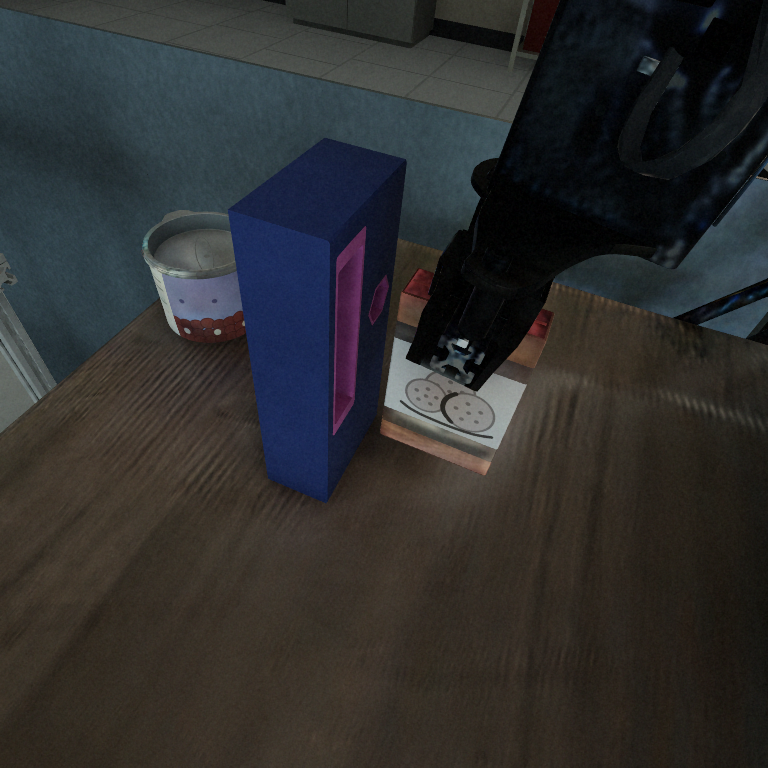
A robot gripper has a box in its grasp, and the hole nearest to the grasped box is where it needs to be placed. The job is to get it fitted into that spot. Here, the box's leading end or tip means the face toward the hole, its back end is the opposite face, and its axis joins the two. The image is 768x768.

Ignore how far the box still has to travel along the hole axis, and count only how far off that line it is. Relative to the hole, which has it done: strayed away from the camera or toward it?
toward

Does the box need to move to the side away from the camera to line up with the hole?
Yes

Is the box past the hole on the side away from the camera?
No
